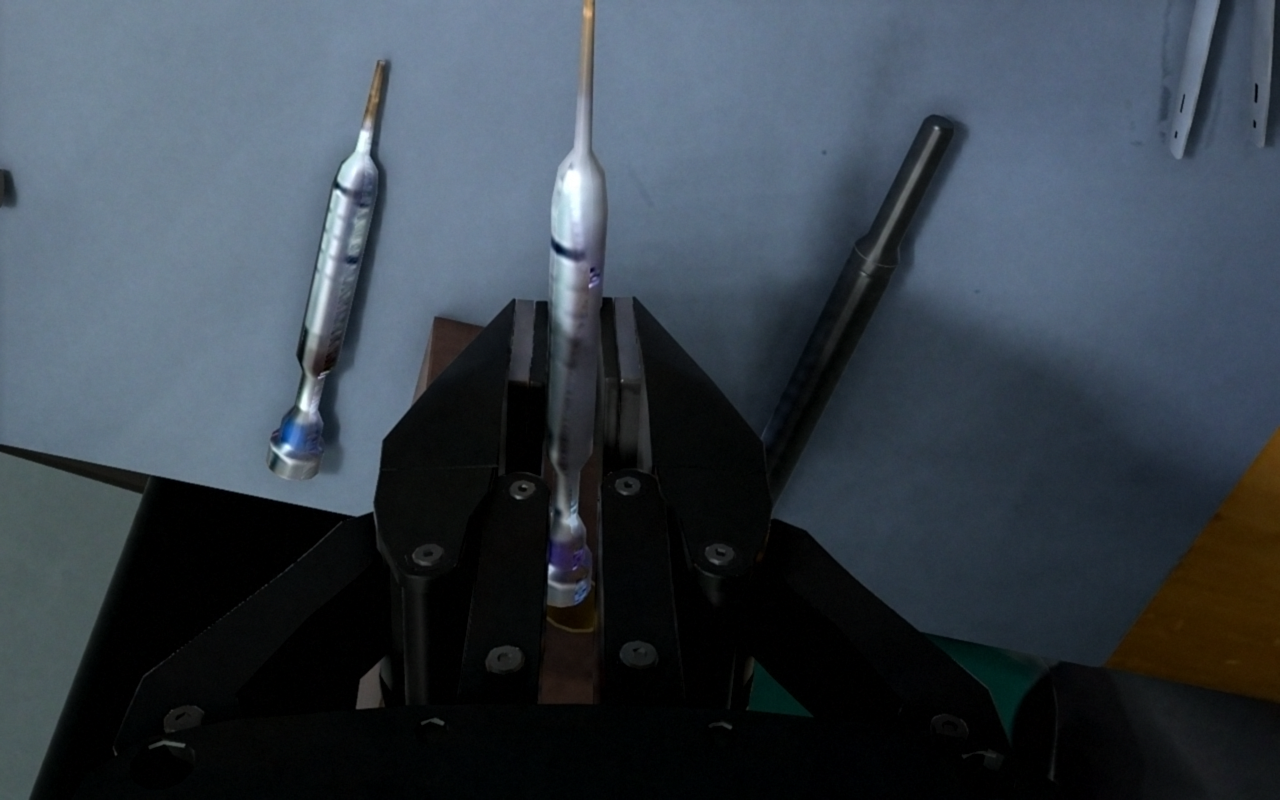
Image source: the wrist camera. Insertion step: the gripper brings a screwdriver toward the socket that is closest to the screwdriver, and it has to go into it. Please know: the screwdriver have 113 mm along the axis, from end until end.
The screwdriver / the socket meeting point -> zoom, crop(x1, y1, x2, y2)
crop(460, 430, 690, 660)
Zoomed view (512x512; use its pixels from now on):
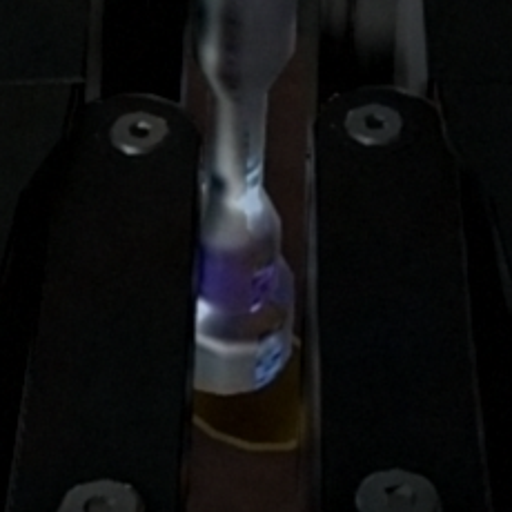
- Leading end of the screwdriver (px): x=225, y=341
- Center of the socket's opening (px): x=249, y=381
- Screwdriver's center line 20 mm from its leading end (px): x=232, y=172
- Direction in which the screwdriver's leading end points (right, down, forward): [-0.07, 0.72, 0.69]
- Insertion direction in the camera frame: [-0.30, 0.75, 0.59]
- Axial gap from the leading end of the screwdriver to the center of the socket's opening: 3.7 mm
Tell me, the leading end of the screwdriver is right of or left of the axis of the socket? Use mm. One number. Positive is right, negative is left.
-3.0
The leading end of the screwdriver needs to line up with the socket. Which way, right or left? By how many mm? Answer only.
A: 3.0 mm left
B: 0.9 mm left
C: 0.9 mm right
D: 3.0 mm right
D
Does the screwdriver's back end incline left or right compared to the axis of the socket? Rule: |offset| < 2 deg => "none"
Left
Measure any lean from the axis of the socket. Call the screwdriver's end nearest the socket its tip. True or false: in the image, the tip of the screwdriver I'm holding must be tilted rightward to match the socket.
False
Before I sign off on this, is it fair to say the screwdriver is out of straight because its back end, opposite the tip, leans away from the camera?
No
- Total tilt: 14.6 deg
